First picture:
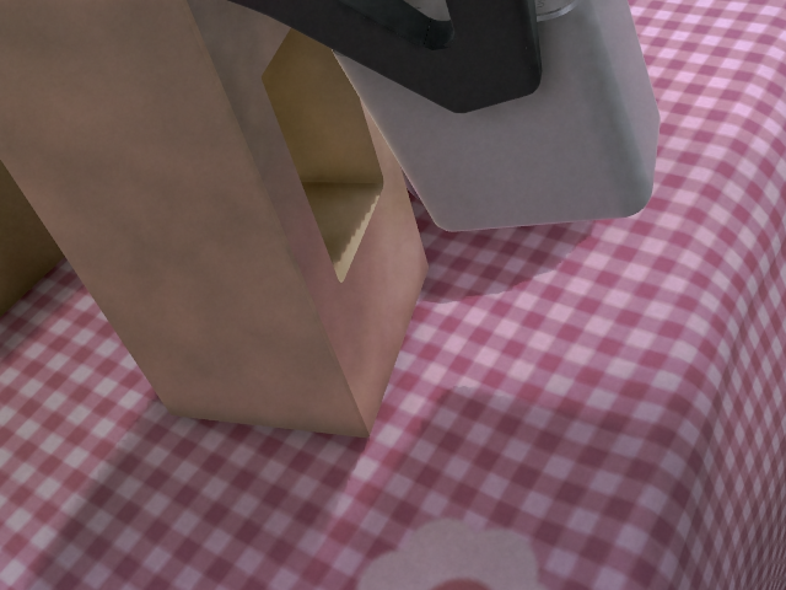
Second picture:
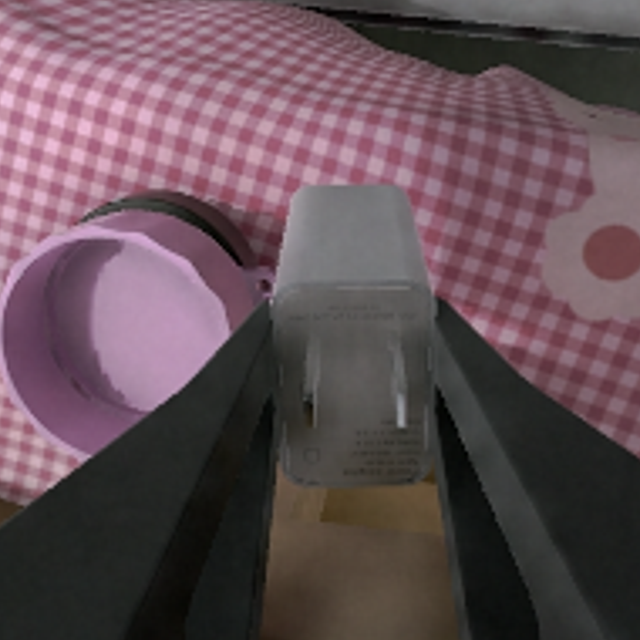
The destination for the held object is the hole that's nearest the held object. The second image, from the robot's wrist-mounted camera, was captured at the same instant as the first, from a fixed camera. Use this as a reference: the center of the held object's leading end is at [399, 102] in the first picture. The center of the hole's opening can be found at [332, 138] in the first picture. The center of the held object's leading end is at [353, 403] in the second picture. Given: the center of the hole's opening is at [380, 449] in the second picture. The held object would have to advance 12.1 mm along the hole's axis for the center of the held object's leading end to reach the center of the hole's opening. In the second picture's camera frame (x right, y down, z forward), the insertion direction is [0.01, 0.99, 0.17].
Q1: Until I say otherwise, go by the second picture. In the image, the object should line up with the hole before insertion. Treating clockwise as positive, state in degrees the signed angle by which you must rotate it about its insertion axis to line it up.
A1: +8.1°

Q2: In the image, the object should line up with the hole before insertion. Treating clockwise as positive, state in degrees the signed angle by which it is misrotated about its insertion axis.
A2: -8.1°

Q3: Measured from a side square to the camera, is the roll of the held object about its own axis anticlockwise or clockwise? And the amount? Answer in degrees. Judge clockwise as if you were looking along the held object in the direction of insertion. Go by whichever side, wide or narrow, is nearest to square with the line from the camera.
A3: anticlockwise, 0.4°

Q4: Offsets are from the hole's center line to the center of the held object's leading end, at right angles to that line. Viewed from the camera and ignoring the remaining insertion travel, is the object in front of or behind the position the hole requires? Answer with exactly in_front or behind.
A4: in_front

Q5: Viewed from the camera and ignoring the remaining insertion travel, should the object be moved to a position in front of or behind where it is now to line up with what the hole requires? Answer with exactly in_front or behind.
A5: behind

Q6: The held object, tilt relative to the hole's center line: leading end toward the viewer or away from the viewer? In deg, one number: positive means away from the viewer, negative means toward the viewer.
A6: +9.1
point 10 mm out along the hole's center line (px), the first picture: [384, 138]
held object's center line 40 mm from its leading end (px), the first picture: [628, 66]
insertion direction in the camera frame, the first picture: [-0.93, -0.06, 0.35]
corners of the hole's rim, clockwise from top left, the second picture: [330, 389], [448, 397], [453, 535], [289, 519]
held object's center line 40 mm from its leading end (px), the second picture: [350, 224]
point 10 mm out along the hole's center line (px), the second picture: [381, 405]
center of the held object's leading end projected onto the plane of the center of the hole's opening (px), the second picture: [354, 457]
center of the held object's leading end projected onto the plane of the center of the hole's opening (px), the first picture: [336, 103]

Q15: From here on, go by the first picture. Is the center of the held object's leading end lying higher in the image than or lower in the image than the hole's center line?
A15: higher

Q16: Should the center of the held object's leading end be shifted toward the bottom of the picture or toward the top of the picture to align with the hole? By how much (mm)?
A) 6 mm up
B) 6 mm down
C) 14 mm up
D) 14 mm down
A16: B

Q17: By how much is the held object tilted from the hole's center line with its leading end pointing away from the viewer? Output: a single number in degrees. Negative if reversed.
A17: +5.9

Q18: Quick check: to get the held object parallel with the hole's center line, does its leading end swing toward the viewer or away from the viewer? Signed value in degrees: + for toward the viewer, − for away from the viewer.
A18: +5.9
